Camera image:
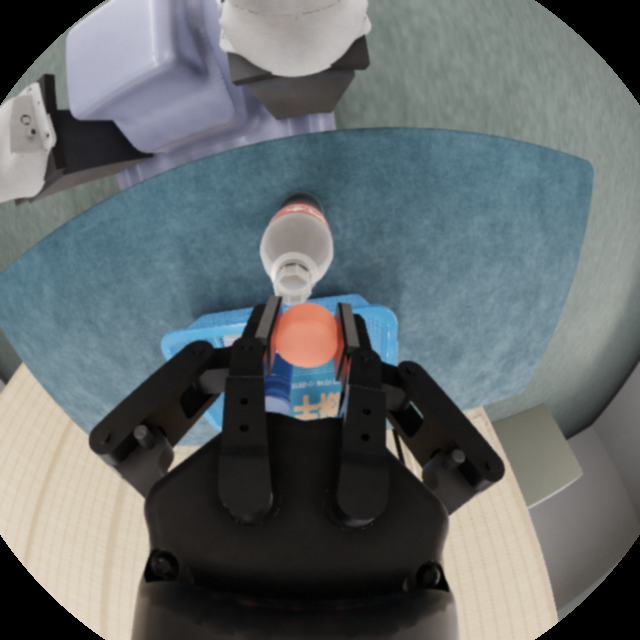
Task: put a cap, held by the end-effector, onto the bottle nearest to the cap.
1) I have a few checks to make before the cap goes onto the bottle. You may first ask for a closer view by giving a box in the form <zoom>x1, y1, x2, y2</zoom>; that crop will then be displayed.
<zoom>250, 260, 360, 370</zoom>
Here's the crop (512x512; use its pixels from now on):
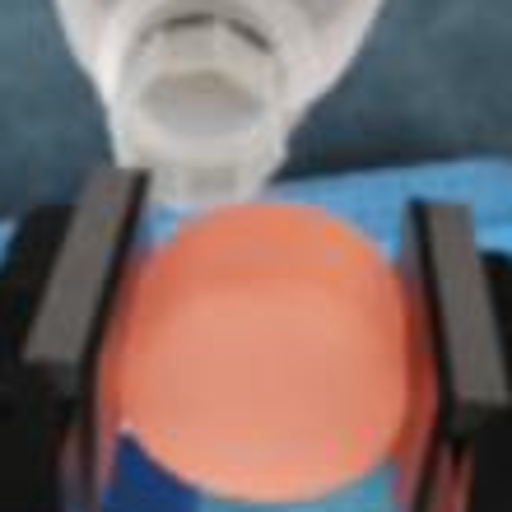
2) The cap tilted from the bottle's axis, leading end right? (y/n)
Yes
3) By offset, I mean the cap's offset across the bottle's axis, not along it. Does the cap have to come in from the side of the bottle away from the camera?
Yes
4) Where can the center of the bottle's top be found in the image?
(197,139)
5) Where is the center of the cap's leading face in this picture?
(269,306)
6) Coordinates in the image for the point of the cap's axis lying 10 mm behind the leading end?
(264,363)
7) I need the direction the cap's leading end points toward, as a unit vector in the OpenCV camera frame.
[0.02, -0.57, 0.82]
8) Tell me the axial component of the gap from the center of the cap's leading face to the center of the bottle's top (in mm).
34.2
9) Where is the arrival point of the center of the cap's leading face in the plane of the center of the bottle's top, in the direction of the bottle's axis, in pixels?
(267,153)
